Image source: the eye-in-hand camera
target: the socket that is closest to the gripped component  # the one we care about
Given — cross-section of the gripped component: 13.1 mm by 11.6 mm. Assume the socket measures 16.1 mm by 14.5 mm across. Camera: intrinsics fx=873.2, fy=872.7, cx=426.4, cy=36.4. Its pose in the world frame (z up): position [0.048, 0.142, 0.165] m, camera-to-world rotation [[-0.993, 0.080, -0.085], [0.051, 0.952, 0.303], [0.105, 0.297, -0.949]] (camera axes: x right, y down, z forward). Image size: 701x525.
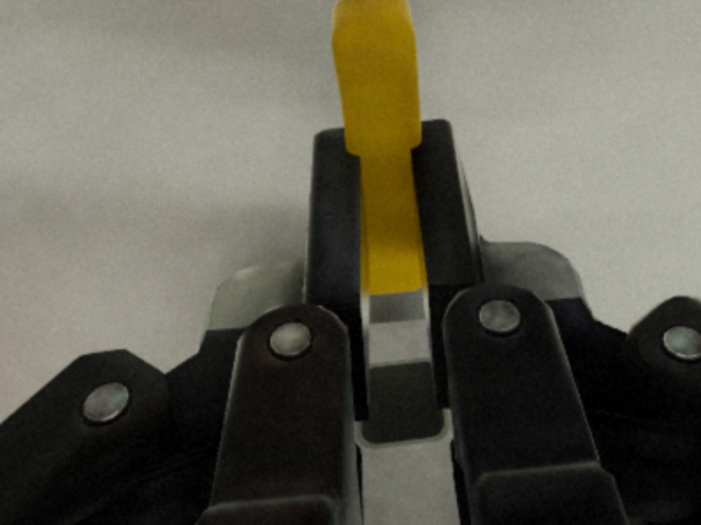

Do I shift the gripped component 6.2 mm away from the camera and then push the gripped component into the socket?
Not yet. That move goes the wrong way. Tilt the gripped component's rear end 3 degrees away from the camera, pivoting on its leading end. Move the gripped component 6.2 mm towards the camera. Then guide it straight in.
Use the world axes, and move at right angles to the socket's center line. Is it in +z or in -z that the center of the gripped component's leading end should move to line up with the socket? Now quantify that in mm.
+z, 6.0 mm
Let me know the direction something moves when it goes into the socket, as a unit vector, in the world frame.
[0.00, 0.98, -0.21]
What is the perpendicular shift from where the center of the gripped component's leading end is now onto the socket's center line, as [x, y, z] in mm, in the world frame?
[0.2, 1.3, 6.0]
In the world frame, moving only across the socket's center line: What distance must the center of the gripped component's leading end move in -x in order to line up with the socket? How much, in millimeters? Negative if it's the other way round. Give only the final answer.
-0.2
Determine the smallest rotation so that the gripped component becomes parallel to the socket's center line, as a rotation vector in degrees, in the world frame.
[3, 0, -1]
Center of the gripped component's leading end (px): (393,272)
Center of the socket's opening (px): (401,400)
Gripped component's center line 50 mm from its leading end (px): (370,21)
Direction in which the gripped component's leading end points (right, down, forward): [0.04, 0.84, 0.54]
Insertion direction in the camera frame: [0.03, 0.87, 0.50]
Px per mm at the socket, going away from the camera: 4.8
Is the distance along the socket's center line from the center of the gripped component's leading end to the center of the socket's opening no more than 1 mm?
No
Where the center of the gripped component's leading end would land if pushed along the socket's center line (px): (399,372)
